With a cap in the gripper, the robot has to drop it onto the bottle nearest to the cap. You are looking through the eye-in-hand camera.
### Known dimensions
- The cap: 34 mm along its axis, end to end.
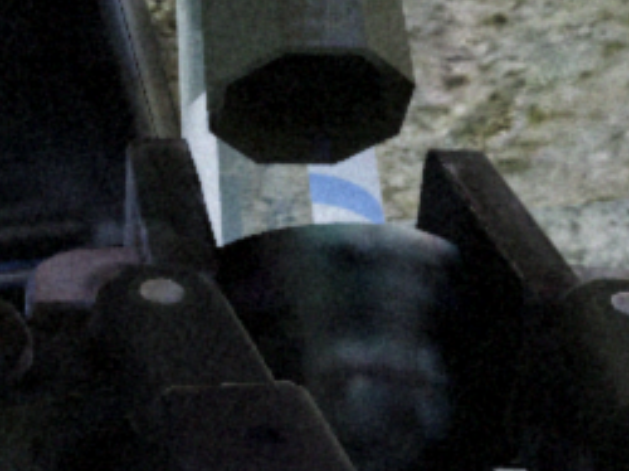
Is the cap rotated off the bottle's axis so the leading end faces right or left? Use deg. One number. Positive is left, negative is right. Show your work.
Leading end at (325, 278)
10 mm back along its center line: (333, 363)
If it were straight, that would be at (334, 358)
The difference has a component of 1.9 px left
At about 9.4 px/mm, that's 1.9 / 9.4 = 0.2 mm
Its tail end leans asin(0.2 / 10) = 1° that way, so its leading end points right
So: -1
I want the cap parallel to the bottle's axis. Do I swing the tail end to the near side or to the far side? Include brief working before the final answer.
If it were straight, the cap would be seen about 60° from end-on
It's seen about 68° from end-on
Its tail end leans 68 - 60 = 8° to the far side, so its leading end points to the near side
So: Near side
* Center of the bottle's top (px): (308, 109)
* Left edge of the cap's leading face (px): (188, 287)
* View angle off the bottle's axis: 53 deg
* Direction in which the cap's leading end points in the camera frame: [0.02, -0.89, 0.46]
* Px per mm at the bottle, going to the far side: 4.9
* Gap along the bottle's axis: 23.9 mm
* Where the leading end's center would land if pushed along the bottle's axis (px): (307, 109)
